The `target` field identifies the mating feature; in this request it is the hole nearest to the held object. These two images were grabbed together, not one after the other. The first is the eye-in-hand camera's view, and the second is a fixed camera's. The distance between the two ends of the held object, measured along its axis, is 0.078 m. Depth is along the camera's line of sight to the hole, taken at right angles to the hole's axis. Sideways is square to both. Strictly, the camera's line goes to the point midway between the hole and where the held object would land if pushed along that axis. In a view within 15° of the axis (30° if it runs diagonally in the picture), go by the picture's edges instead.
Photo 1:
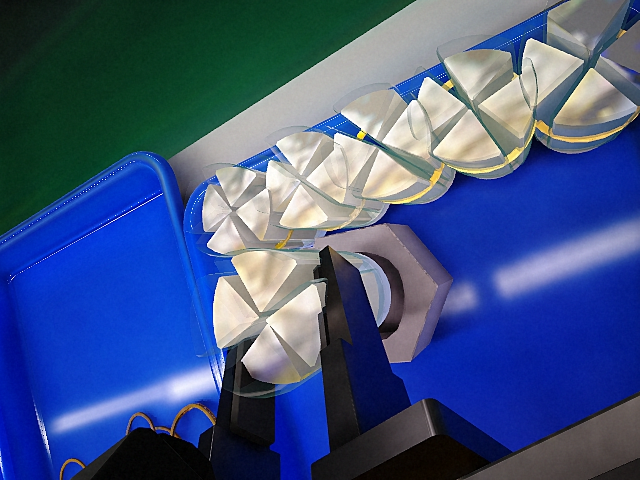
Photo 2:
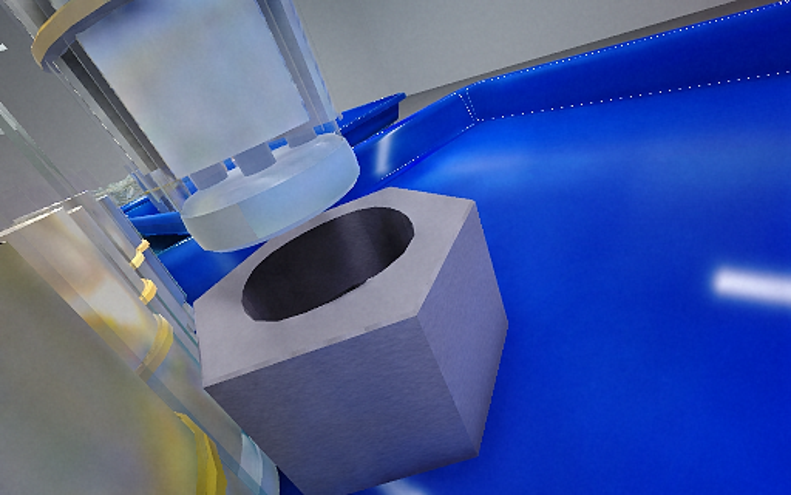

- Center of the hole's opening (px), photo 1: (360, 296)
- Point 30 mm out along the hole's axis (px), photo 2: (258, 127)
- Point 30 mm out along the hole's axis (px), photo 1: (333, 305)
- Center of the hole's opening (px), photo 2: (326, 253)
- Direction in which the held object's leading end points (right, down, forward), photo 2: [0.35, 0.82, 0.46]
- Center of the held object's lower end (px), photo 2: (285, 206)
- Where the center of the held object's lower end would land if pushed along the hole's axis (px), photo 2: (313, 257)
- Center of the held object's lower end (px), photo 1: (351, 294)
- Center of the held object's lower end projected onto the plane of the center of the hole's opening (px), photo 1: (362, 290)
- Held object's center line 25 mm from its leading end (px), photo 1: (327, 300)
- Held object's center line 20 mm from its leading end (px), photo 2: (233, 115)
